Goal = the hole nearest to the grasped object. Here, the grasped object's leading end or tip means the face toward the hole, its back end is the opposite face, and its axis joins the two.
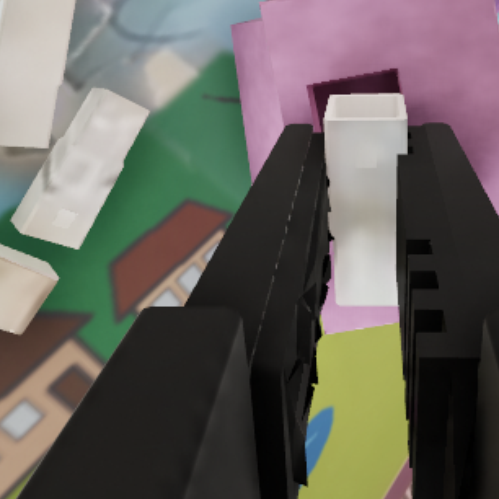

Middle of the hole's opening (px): [370, 176]
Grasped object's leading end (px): [367, 182]
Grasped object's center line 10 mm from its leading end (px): [367, 221]
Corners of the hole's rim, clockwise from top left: [306, 85], [397, 67], [434, 267], [344, 282]
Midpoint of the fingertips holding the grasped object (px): [367, 178]

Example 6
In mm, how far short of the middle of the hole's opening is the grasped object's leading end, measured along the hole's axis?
Hard to tell when looking along the axis: about 0 to 6 mm. A side view would settle it.
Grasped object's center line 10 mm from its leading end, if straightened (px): [366, 201]

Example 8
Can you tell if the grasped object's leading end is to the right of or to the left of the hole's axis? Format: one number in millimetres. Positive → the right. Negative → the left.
0

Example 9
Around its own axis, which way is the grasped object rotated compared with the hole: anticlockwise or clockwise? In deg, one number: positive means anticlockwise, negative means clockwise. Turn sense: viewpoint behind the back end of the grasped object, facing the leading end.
-10

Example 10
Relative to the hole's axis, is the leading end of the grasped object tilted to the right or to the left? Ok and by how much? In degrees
Left, 1°

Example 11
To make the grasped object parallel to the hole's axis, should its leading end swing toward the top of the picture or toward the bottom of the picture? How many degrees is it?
Down, 15°

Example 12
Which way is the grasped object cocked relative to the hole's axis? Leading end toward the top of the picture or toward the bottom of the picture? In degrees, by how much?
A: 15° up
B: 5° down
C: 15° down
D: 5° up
A

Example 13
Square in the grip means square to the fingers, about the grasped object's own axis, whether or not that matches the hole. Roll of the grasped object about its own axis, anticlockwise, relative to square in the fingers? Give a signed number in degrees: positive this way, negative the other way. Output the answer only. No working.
1
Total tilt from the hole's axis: 15°
